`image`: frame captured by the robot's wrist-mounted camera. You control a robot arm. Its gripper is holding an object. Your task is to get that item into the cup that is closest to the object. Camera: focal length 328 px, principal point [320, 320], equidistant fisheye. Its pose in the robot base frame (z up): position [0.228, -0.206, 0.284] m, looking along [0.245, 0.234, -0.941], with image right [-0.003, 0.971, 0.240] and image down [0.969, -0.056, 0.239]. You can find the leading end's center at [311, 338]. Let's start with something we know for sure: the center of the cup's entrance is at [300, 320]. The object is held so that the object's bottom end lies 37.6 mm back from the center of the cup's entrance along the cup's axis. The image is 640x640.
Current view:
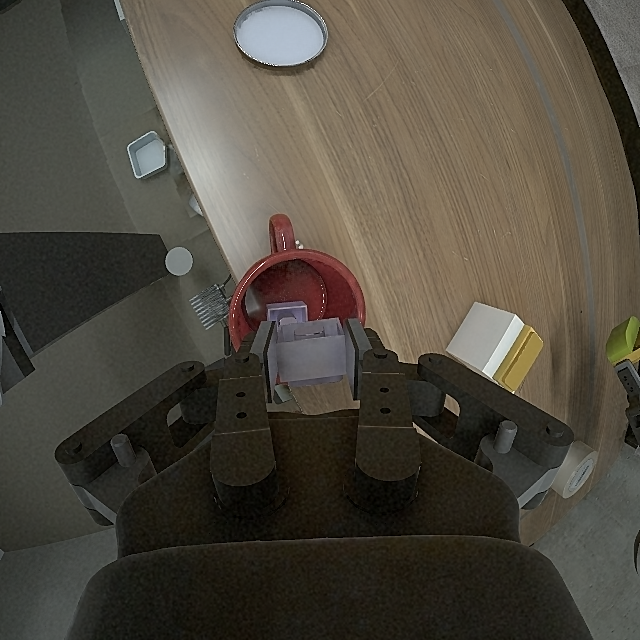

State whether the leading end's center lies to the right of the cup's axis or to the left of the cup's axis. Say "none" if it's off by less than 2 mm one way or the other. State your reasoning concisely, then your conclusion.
Leading end at [311, 338], cup at [300, 320]
Gap along the axis ≈ 37.6 mm
Pushed straight in, it lands at [298, 321]
Its miss has a component of 1.6 px left
Scale that way ≈ 1.51 px/mm
Offset = 1.6 / 1.51 = 1.1 mm
Answer: none
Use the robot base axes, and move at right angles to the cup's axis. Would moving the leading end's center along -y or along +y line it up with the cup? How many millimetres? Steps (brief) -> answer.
Move right ≈ 1.0 mm, along [0.00, 1.00, 0.00]
Move toward the bottom of the picture ≈ -0.3 mm, along [1.00, 0.00, 0.00]
y: 1.0 × 1.0 + -0.3 × 0.0 = 1.0 mm
Answer: 1.0 mm +y
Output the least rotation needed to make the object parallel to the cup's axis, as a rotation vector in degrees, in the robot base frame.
[-12, 0, 0]
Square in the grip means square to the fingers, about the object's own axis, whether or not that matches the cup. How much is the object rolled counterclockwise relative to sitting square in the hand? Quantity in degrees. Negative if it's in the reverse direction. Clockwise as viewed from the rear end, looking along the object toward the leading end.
6
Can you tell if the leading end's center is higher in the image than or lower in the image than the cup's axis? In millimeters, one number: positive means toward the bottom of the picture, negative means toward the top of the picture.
0.3
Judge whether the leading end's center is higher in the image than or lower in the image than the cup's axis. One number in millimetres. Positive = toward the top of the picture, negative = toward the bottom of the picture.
-0.3
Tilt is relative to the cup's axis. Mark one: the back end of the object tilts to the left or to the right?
left
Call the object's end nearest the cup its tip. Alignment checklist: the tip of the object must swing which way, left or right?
left
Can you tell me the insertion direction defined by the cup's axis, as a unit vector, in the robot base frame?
[0.00, 0.00, -1.00]
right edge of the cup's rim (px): [359, 317]
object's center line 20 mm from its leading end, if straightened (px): [319, 350]
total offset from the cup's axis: 1.1 mm
